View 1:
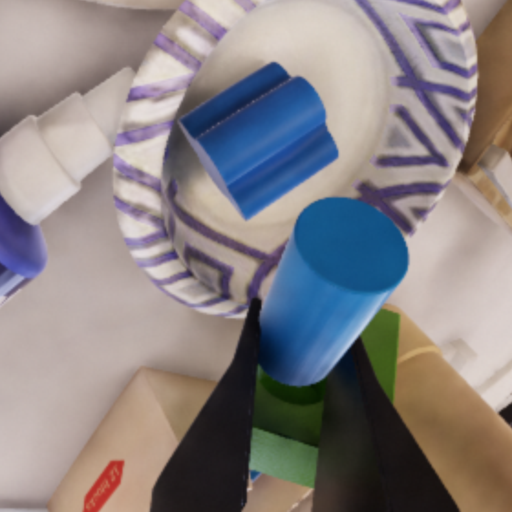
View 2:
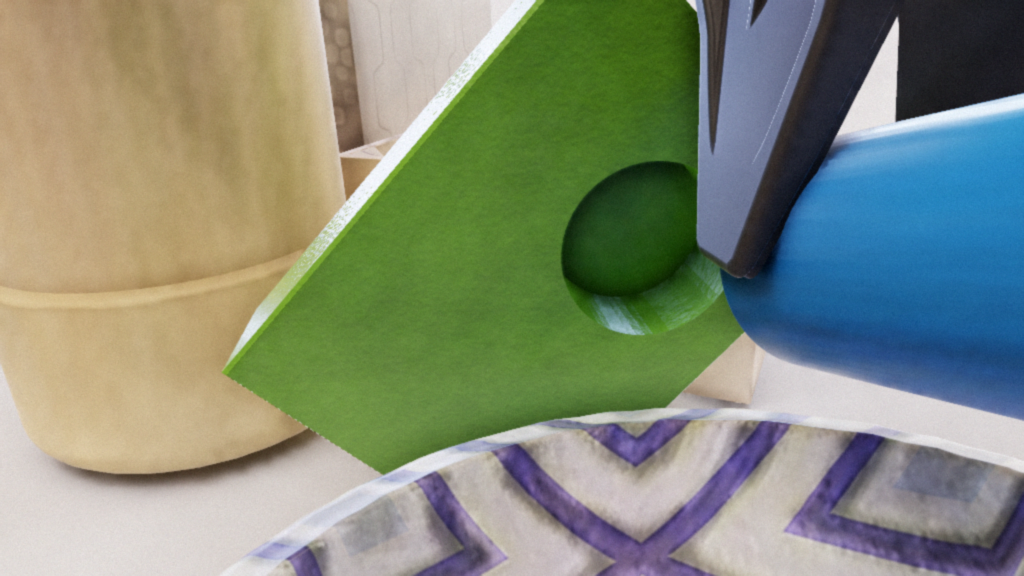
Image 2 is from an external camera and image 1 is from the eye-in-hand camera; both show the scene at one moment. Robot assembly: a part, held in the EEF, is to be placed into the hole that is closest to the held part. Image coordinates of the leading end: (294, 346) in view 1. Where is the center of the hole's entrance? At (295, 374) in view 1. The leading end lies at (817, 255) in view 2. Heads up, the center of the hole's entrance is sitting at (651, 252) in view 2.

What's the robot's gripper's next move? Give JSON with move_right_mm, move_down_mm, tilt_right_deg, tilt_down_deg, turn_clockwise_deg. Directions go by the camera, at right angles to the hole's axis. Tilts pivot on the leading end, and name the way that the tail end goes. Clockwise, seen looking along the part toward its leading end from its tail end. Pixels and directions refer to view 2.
{"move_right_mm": -13.1, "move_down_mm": 8.6, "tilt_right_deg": -8, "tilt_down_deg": 18, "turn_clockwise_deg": 0}
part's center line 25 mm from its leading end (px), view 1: (314, 309)
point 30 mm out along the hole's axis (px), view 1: (314, 318)
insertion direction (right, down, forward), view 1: [-0.27, 0.77, 0.57]
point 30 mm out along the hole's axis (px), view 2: (719, 325)
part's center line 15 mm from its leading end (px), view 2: (907, 256)
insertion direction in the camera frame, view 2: [-0.12, -0.37, 0.92]
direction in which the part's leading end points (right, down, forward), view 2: [-0.25, -0.06, 0.97]
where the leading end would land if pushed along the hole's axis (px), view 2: (730, 200)
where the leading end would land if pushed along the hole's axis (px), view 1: (277, 398)
